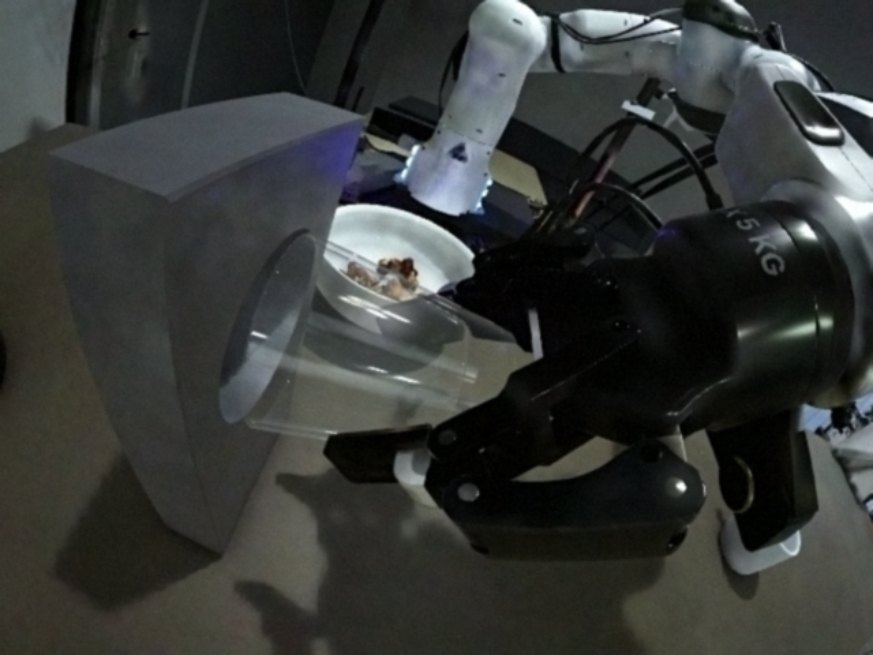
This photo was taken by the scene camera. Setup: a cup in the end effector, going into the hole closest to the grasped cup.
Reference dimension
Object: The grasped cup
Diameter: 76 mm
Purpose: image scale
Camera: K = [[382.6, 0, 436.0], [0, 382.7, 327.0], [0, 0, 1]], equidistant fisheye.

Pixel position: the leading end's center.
(283, 330)
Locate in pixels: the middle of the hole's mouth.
(271, 327)
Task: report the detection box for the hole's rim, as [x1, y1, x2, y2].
[219, 229, 314, 422]
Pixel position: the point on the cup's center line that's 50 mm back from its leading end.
(409, 370)
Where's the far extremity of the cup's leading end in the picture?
(302, 338)
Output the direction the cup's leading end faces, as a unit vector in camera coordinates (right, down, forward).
[-0.95, -0.29, -0.12]
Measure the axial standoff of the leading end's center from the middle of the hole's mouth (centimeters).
0.48 cm
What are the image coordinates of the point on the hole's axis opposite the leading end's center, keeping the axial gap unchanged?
(282, 332)
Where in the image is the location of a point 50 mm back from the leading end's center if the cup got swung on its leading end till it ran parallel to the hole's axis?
(405, 381)
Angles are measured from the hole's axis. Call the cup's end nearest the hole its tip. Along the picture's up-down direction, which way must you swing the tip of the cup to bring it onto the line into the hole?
Upward
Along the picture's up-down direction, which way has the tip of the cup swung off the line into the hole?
Downward
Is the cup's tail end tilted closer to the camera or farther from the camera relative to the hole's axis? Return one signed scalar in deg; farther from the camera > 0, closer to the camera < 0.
-1
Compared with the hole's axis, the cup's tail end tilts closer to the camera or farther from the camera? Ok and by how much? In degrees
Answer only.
Closer, 1 deg
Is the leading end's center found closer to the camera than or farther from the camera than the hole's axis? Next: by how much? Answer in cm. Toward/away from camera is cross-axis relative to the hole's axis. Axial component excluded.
Farther, 0.06 cm
